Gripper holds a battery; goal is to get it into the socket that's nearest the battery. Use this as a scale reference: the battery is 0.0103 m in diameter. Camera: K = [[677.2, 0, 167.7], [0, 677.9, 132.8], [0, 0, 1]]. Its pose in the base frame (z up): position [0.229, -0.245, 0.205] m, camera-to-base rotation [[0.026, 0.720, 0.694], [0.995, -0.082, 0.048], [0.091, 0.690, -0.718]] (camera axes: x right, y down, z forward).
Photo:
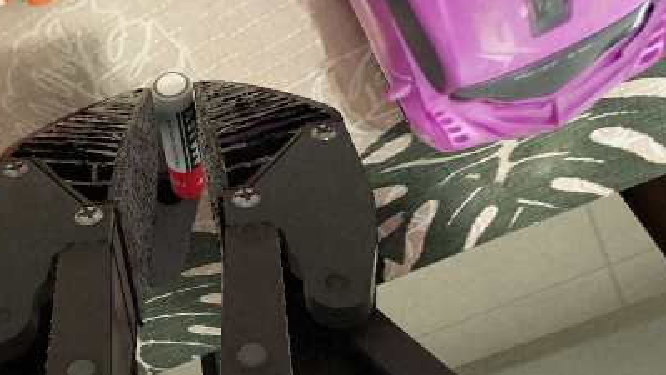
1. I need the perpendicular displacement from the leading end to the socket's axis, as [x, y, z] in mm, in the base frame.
[-1.9, -5.0, -2.6]
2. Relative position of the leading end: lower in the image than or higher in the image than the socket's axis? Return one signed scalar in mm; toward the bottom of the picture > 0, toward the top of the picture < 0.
3
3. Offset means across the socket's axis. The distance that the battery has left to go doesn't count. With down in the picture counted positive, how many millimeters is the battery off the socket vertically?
3 mm
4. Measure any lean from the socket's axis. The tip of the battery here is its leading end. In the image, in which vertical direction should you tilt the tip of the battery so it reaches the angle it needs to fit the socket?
Up
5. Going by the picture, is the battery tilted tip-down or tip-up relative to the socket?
tip-down
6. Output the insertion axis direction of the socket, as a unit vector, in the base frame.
[0.82, -0.01, -0.57]
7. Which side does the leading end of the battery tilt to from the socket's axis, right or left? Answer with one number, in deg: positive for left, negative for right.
-10
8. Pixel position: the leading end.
(190, 186)
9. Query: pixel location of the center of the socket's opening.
(169, 187)
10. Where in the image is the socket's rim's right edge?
(186, 187)
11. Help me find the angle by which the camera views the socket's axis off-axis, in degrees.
7°
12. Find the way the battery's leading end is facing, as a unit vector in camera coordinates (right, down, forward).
[0.13, 0.63, 0.76]
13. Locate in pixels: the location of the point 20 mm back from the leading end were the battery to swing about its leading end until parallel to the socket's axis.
(195, 177)
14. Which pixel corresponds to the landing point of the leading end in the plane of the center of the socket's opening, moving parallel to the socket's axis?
(184, 195)
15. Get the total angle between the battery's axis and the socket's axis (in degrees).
30°
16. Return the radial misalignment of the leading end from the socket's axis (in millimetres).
6 mm
